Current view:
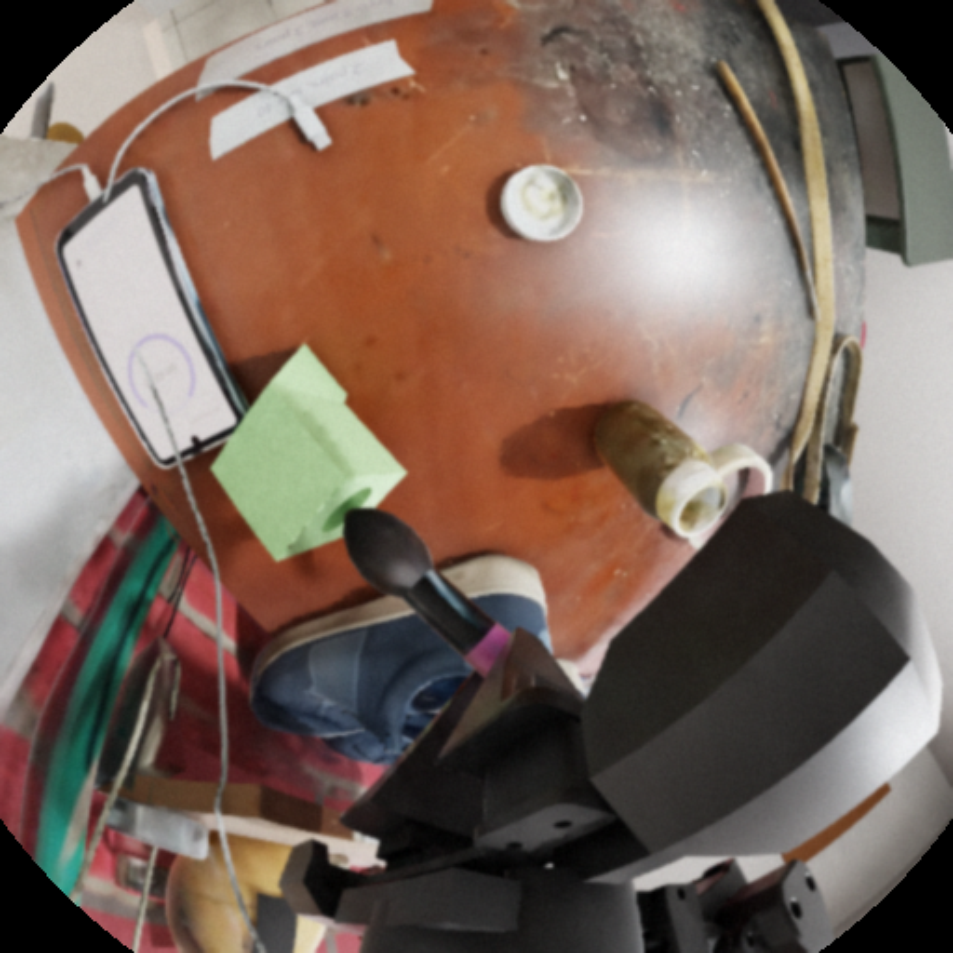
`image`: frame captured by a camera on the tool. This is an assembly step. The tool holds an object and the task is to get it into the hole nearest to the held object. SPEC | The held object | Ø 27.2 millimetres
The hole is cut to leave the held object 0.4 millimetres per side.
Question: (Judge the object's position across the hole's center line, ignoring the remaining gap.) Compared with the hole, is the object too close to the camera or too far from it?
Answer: Too close
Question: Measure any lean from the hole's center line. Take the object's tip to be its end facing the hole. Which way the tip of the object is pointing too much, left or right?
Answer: It points too much to the left.
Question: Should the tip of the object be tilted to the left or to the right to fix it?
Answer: The tip should be tilted to the right.
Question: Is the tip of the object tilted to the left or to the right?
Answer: The tip is tilted to the left.
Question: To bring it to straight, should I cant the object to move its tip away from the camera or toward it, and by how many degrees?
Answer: Tip toward the camera, 8°
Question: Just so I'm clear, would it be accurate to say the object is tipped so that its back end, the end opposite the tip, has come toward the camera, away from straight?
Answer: Yes
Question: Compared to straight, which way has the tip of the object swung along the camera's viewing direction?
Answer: Away from the camera
